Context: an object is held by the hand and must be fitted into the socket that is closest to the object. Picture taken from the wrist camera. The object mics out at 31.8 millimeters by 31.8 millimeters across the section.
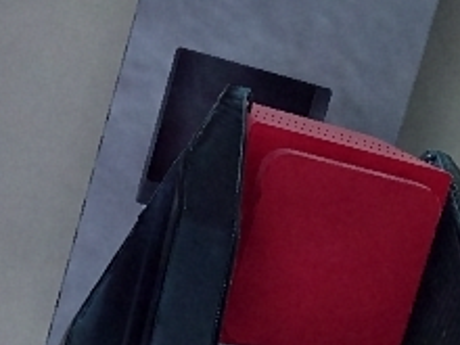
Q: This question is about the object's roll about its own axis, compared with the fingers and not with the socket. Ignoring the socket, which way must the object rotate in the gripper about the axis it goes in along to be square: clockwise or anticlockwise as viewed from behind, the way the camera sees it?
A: clockwise
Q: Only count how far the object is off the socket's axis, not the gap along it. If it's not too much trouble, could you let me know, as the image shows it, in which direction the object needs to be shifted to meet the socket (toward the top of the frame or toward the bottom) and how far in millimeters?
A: Toward the top of the frame, 8 mm
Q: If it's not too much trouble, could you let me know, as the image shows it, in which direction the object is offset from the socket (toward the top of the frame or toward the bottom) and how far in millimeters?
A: Toward the bottom of the frame, 8 mm
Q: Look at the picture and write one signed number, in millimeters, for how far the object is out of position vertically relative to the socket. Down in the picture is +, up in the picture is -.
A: +8 mm
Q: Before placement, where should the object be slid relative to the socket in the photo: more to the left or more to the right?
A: It should be slid more to the left.
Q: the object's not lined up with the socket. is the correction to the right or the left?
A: to the left
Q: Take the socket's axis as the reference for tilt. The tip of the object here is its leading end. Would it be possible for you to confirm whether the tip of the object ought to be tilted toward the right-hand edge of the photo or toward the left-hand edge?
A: It ought to be tilted toward the right-hand edge.
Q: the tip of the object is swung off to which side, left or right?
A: left
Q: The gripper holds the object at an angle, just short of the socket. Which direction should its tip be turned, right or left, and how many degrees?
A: Right, 6 degrees
